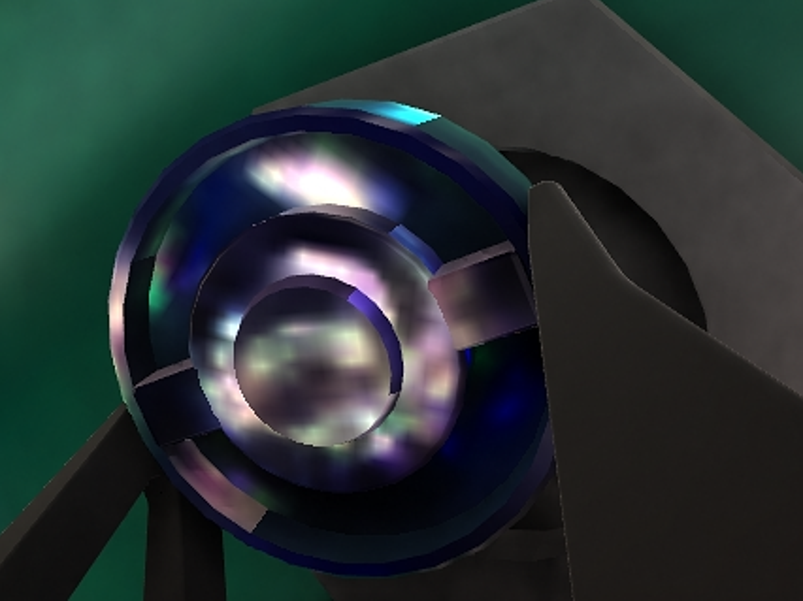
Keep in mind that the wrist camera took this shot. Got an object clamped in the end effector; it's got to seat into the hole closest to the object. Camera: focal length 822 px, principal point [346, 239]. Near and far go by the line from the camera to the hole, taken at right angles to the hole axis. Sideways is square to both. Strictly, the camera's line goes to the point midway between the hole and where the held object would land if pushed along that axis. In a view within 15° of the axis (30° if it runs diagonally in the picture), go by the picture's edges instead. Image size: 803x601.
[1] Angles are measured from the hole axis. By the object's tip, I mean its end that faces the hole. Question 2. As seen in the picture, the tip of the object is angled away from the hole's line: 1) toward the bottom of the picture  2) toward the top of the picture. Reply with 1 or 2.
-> 2
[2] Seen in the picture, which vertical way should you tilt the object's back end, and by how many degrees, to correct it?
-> Up, 11°
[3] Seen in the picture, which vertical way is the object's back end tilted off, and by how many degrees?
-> Down, 11°
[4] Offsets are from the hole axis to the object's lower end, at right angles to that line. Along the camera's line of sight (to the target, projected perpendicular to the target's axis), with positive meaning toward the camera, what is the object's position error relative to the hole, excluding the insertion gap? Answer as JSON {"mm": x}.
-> {"mm": -9.8}
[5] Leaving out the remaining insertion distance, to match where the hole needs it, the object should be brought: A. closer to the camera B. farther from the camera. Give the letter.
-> A
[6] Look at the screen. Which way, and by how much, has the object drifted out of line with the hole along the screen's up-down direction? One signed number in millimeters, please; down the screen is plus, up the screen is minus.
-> -13.5 mm
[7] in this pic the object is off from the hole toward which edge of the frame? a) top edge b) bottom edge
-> a
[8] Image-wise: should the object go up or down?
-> Down
